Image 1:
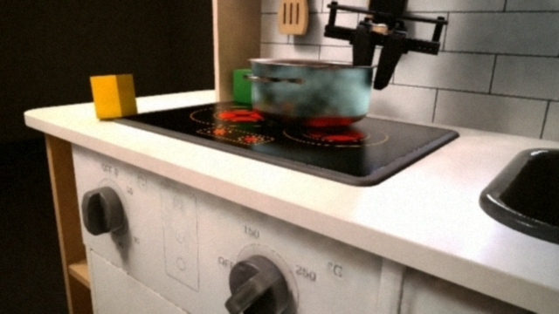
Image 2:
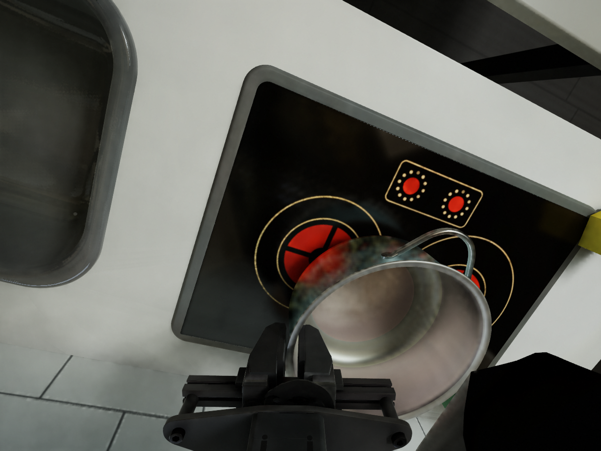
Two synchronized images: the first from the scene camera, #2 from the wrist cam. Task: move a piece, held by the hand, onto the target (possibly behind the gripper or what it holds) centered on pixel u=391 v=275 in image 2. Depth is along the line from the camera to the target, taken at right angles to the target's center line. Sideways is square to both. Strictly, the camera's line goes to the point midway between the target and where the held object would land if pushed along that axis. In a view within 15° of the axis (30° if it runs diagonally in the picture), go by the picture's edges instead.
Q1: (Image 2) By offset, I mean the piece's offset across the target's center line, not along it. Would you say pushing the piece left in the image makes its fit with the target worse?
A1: Yes

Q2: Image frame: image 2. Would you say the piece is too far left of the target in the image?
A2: Yes

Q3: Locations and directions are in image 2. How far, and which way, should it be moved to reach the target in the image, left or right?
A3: 27.2 mm right
